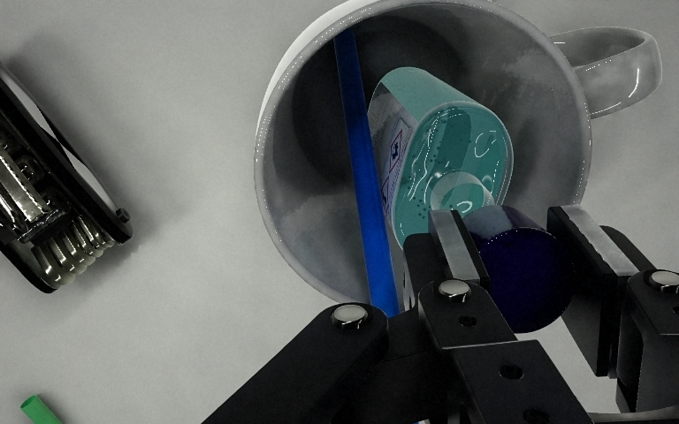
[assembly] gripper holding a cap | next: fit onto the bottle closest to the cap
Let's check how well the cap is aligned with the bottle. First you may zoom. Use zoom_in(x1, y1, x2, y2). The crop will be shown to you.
zoom_in(370, 90, 580, 300)
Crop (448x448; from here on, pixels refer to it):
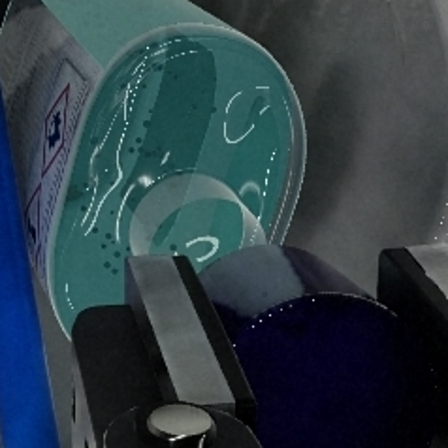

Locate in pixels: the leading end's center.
(265, 339)

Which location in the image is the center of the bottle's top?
(184, 231)

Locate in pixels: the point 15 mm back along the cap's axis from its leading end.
(296, 377)

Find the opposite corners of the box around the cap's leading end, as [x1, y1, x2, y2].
[167, 244, 363, 433]

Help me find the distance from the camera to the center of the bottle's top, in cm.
19.7 cm

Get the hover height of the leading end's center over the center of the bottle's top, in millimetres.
26.5

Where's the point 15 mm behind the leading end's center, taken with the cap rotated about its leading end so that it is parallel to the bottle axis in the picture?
(306, 393)

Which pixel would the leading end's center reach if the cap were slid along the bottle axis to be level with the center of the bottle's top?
(206, 263)

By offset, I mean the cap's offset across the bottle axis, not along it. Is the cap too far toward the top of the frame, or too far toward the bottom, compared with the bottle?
Too far toward the bottom

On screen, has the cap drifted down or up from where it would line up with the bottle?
Down

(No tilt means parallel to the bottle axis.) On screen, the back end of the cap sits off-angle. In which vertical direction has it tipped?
Up

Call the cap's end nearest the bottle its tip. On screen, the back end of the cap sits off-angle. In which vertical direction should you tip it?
Down

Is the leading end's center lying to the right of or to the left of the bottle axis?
right
